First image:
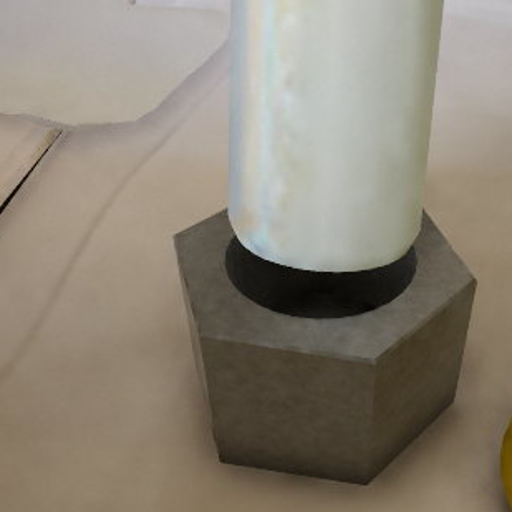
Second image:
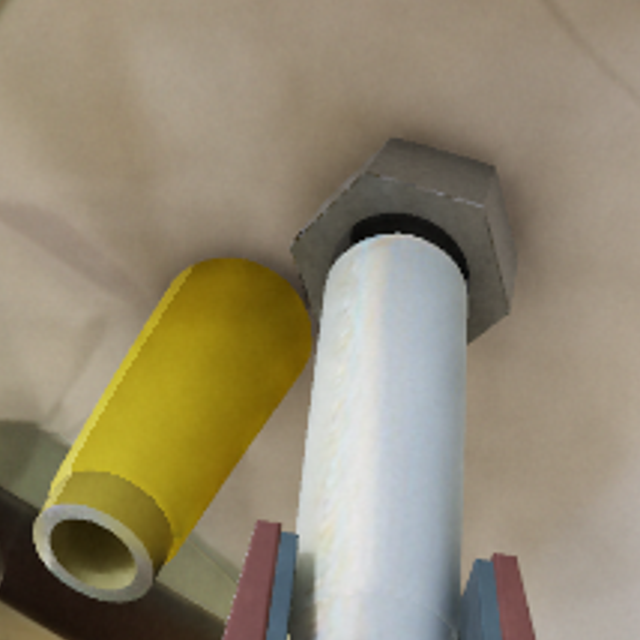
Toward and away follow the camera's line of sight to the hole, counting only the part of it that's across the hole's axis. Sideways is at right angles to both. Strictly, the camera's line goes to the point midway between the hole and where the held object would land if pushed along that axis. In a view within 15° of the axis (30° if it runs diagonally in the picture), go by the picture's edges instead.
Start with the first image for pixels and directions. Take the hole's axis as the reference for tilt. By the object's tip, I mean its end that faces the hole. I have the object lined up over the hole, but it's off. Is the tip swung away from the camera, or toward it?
Toward the camera.
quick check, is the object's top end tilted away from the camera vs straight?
yes
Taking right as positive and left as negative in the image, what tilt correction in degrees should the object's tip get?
3°
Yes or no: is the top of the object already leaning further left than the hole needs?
no
